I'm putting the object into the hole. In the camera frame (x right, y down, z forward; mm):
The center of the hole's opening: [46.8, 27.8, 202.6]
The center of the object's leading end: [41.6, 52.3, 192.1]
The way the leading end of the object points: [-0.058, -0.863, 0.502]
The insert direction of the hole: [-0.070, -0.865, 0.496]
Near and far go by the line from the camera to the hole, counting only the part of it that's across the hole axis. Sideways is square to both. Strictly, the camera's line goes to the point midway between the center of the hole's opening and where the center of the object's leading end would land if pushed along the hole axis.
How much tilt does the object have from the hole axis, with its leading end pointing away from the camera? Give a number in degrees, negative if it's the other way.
0
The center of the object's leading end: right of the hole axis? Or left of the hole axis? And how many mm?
left, 7.6 mm
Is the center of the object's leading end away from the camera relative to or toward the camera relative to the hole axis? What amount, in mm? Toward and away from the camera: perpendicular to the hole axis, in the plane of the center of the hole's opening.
away, 1.3 mm
